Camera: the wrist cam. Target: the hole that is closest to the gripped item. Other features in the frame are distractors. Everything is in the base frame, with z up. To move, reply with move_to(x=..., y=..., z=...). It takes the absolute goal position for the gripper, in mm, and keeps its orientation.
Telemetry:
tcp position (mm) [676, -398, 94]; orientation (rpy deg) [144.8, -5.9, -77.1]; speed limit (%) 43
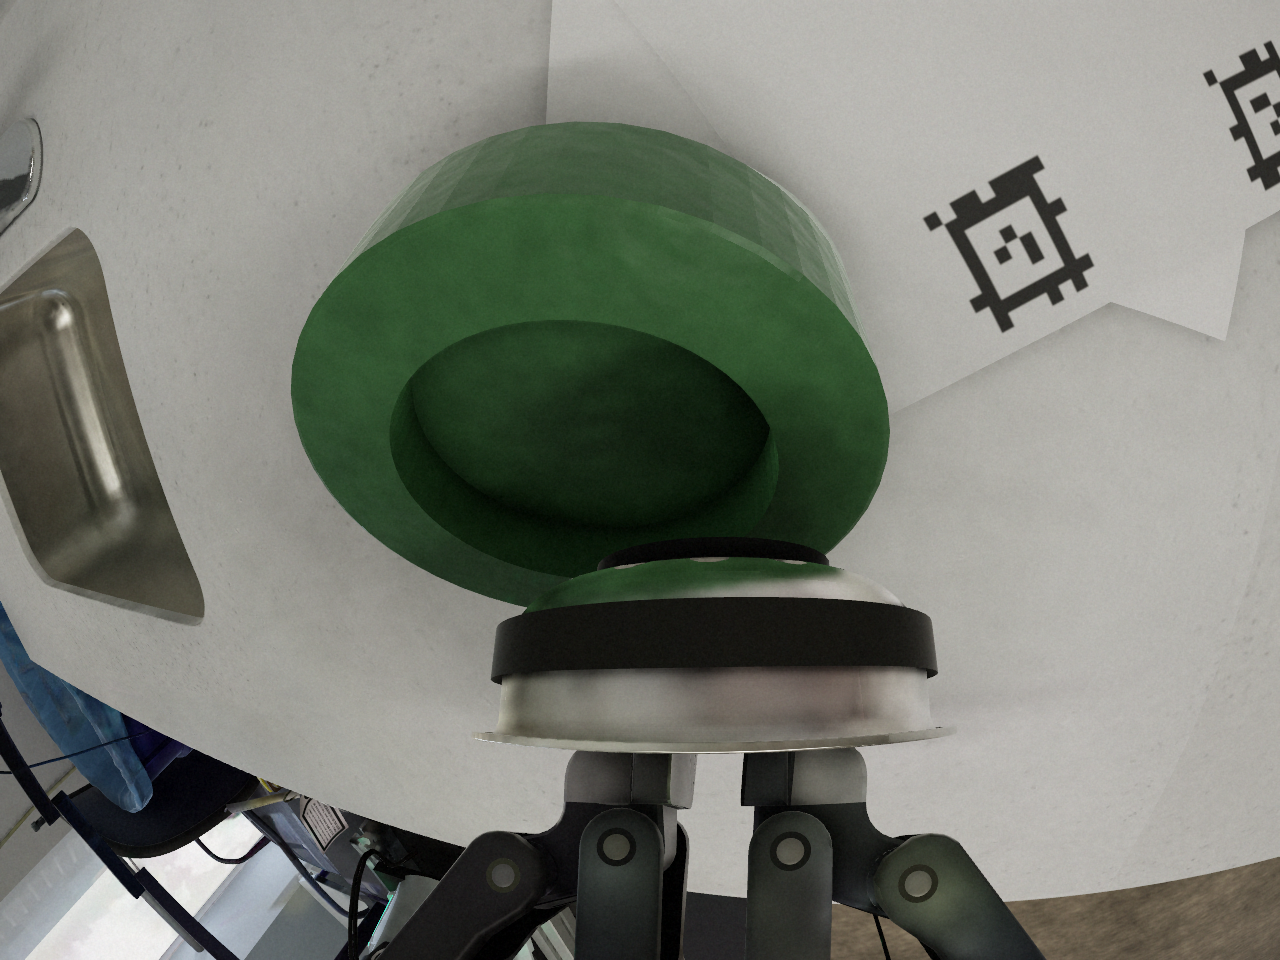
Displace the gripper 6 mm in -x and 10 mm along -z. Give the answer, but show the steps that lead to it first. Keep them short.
Now at [676, -398, 94]
Move by [-6, 0, -10]
x: 676 - 6 = 670
y: -398 + 0 = -398
z: 94 - 10 = 84
Answer: move_to(x=670, y=-398, z=84)
